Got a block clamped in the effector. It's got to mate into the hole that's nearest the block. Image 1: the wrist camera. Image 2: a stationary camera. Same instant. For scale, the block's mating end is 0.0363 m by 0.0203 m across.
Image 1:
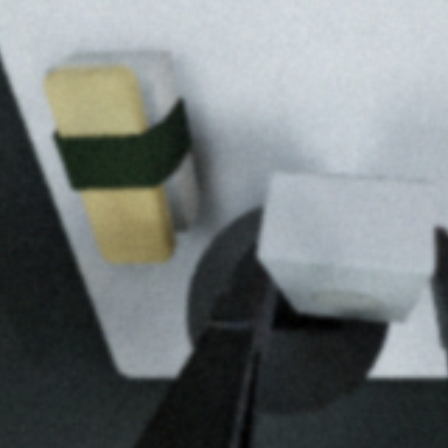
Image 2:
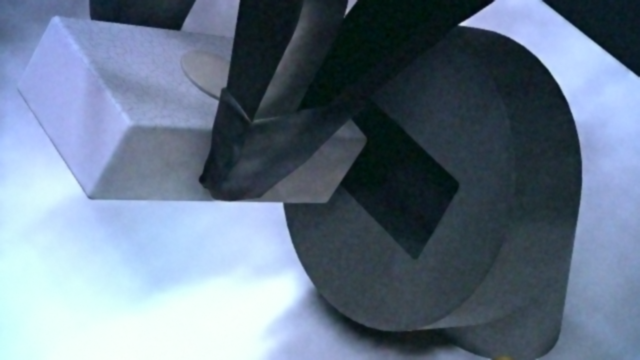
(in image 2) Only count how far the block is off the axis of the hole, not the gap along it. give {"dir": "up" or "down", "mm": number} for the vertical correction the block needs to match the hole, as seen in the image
{"dir": "down", "mm": 11.3}
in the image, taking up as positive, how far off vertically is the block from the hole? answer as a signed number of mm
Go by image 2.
+11.3 mm
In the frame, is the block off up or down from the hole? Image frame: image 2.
up
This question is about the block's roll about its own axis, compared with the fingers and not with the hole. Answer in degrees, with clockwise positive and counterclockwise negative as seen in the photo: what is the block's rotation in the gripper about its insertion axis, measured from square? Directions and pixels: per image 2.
+6°
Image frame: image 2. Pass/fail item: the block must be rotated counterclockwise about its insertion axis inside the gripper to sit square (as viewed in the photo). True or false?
True
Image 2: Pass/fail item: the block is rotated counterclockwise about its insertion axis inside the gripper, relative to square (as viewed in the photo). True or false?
False
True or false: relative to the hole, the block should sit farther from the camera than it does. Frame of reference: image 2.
False
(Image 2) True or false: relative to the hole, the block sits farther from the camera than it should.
True
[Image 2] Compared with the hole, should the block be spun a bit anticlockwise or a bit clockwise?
anticlockwise
